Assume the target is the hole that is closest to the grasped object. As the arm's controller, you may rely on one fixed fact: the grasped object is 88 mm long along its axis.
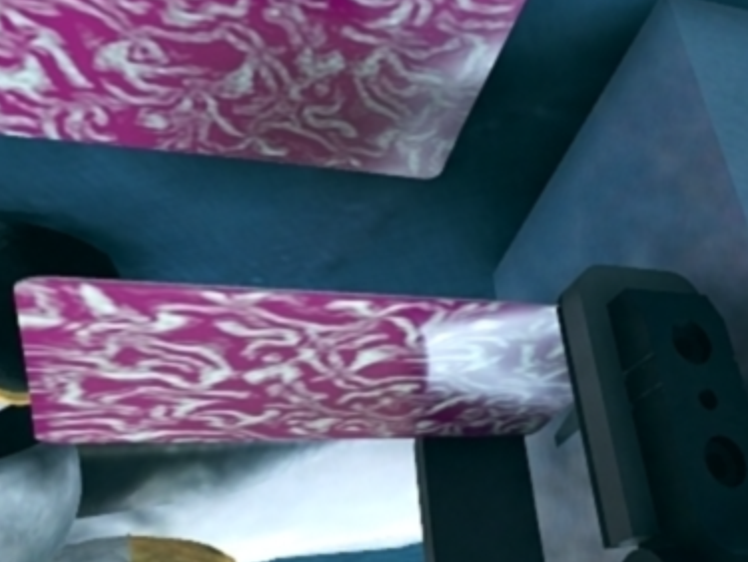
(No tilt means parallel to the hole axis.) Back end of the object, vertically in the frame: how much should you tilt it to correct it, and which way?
2°, down

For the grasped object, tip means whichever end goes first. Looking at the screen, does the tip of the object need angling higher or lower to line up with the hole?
Higher

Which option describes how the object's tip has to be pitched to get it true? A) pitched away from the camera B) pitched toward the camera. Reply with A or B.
B
